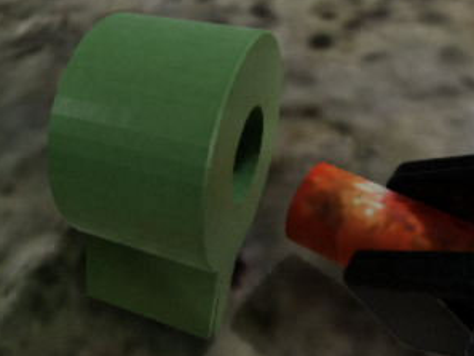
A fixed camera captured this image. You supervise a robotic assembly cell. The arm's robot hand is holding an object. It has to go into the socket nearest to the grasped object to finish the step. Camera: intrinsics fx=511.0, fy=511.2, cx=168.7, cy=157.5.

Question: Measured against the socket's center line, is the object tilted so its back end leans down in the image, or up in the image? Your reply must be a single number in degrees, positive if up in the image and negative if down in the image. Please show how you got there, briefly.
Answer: Leading end at [307, 201]
20 mm back along its center line: [397, 243]
If it were straight, that would be at [405, 225]
The difference has a component of 17.8 px down in the image
At about 4.94 px/mm, that's 17.8 / 4.94 = 3.6 mm
Its back end leans asin(3.6 / 20) = 10° that way, so its leading end points up in the image
Answer: -10

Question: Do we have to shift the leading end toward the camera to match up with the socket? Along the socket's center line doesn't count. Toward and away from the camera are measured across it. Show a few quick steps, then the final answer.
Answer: Leading end at [307, 201], socket at [248, 154]
Gap along the axis ≈ 12.7 mm
Pushed straight in, it lands at [252, 188]
Its miss has a component of 11.2 px away from the camera
Scale that way ≈ 1.01 px/mm
Offset = 11.2 / 1.01 = 11.1 mm
Answer: yes

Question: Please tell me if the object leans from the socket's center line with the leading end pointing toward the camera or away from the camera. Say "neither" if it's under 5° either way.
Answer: away
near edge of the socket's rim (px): [236, 149]
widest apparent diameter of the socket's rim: 100 px
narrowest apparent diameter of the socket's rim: 23 px
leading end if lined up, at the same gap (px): [309, 167]
